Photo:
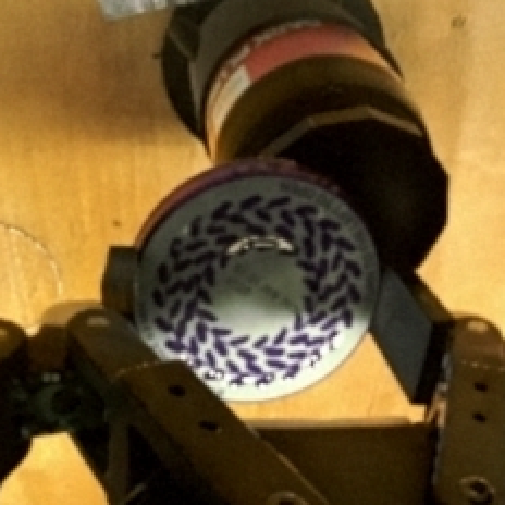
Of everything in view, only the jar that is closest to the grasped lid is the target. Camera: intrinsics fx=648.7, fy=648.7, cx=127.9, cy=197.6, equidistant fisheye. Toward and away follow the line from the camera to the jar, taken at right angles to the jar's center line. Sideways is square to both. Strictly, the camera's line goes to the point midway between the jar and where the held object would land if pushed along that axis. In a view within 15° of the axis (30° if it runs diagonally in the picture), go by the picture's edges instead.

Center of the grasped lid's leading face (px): (253, 282)
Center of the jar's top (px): (350, 218)
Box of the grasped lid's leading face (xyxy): [126, 157, 374, 387]
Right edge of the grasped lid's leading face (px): (372, 239)
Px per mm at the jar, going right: 3.6
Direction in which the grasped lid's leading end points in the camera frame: [0.02, -0.30, 0.95]
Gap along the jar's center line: 1.4 cm
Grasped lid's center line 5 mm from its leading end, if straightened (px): (255, 294)
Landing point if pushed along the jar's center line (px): (248, 251)
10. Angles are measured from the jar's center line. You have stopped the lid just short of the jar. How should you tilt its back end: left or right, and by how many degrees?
Left, 7°
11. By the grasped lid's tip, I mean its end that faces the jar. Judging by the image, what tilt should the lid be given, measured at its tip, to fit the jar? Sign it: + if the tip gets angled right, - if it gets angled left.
7°
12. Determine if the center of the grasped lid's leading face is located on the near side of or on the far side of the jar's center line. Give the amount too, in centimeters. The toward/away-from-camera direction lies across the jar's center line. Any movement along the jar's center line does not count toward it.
0.1 cm to the far side
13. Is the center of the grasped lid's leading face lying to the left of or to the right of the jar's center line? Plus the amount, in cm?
3.0 cm left
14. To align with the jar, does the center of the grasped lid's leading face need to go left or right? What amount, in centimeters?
3.0 cm right
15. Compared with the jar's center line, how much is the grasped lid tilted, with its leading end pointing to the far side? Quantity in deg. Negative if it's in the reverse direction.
11
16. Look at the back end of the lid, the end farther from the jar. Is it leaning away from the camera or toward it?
Toward it
